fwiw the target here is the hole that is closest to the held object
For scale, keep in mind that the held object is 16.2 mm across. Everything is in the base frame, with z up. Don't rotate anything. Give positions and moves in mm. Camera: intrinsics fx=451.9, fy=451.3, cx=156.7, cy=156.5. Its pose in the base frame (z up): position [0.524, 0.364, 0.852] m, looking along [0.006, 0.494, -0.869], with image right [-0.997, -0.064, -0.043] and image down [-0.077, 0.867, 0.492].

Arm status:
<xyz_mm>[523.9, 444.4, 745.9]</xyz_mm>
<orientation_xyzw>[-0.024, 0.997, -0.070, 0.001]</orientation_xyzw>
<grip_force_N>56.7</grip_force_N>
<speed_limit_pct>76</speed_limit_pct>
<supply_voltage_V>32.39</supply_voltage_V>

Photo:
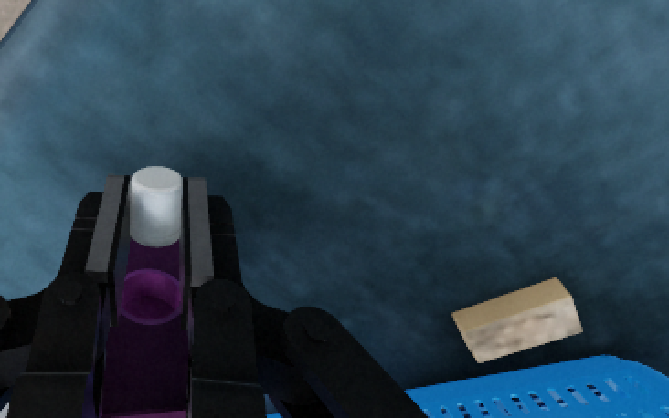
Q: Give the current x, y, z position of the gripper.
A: [523.9, 444.4, 745.9]

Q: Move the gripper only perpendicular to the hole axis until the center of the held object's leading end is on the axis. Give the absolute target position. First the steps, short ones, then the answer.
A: Now at [523.9, 444.4, 745.9]
Move by [0.2, 0.0, 2.5]
x: 523.9 + 0.2 = 524.1
y: 444.4 + 0.0 = 444.4
z: 745.9 + 2.5 = 748.4
So: [524.1, 444.4, 748.4]

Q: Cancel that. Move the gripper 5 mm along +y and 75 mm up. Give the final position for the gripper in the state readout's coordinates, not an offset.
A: [523.9, 449.4, 820.9]
